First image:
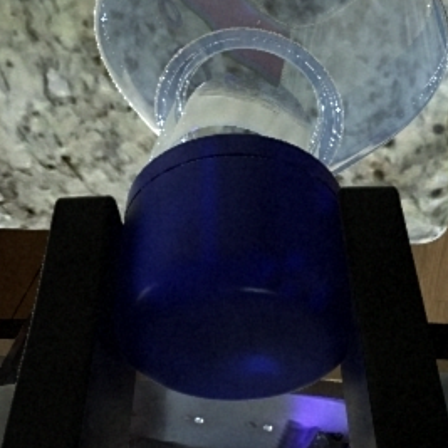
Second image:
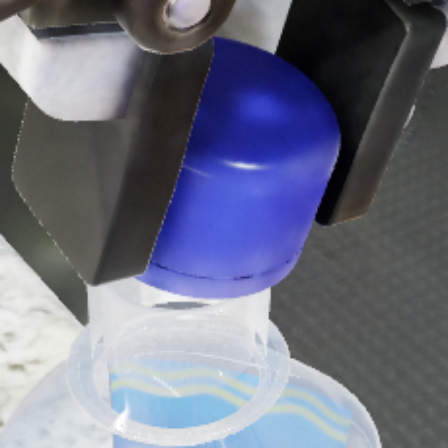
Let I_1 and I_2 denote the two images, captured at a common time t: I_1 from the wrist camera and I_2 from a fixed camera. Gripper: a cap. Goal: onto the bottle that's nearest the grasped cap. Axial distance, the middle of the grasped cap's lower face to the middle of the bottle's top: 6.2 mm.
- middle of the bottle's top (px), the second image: (180, 257)
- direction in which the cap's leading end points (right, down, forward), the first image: [-0.03, -0.77, 0.63]
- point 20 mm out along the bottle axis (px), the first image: (204, 281)
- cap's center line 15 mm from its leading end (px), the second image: (220, 137)
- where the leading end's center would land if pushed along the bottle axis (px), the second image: (193, 252)
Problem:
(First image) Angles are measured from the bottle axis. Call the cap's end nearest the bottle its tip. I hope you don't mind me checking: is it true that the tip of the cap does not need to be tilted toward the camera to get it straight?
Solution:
Yes
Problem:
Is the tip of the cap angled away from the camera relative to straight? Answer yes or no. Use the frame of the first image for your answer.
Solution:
no
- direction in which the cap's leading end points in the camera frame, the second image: [-0.40, 0.70, 0.59]
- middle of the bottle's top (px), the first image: (229, 190)
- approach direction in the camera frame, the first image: [0.12, -0.65, 0.75]
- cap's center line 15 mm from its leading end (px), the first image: (237, 303)
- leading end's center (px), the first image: (236, 217)
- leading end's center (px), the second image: (194, 219)
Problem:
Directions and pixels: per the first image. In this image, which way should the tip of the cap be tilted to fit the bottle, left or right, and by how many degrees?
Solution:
Right, 11 degrees
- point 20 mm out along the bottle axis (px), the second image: (180, 140)
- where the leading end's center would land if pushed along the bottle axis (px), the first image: (242, 192)
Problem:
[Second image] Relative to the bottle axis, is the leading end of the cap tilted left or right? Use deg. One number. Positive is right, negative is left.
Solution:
-12
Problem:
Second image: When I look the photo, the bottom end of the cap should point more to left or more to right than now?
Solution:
right
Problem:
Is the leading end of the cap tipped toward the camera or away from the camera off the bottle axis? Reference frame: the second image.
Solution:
away
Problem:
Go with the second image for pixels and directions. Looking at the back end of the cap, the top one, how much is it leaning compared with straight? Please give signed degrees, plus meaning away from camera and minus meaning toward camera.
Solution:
-4°
